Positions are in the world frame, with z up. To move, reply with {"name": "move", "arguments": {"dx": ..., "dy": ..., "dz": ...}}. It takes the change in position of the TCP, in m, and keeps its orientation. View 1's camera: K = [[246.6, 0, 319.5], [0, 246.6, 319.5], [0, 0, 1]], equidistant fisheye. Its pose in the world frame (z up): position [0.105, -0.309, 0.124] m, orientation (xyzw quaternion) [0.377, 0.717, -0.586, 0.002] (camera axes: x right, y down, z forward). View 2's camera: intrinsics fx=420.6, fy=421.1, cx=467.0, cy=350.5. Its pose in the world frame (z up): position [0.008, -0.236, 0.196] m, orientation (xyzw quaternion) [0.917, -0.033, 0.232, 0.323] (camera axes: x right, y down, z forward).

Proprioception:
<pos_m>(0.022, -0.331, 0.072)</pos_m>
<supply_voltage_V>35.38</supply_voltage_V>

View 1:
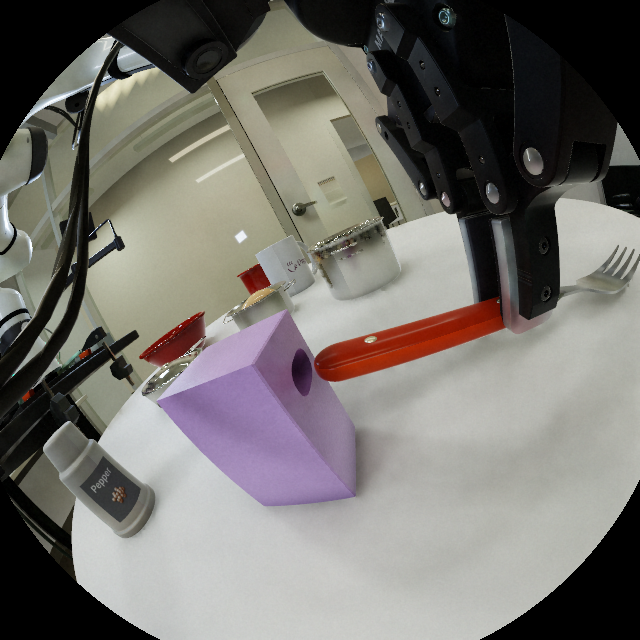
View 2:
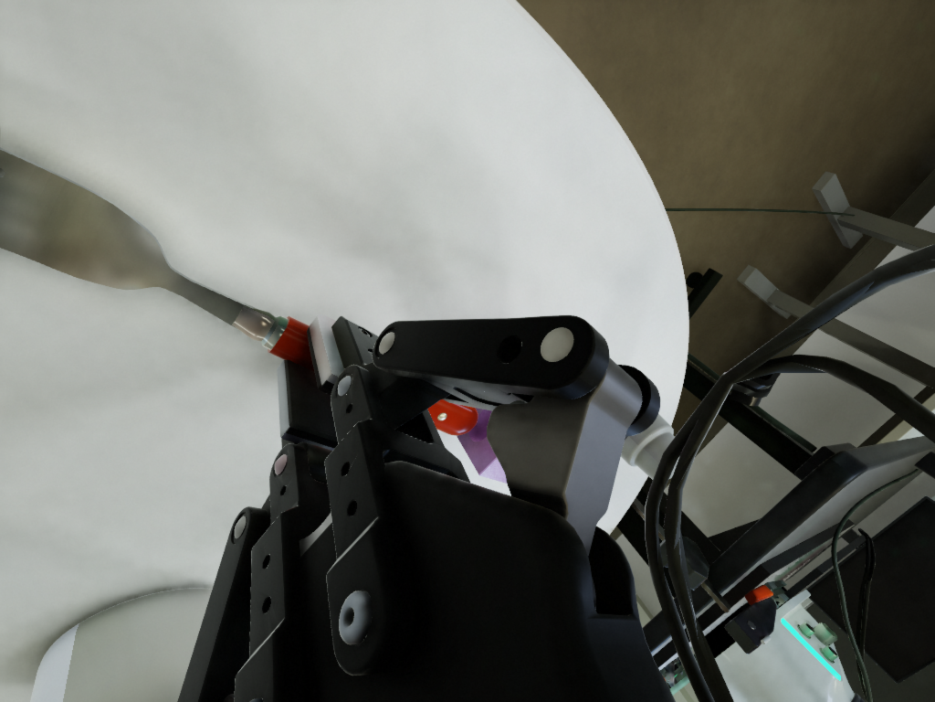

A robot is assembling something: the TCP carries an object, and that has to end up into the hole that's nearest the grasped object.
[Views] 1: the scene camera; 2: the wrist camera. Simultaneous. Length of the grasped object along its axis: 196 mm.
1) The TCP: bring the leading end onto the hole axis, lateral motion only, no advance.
{"name": "move", "arguments": {"dx": 0.003, "dy": 0.003, "dz": 0.003}}
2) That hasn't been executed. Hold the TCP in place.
{"name": "move", "arguments": {"dx": 0.000, "dy": 0.000, "dz": 0.000}}
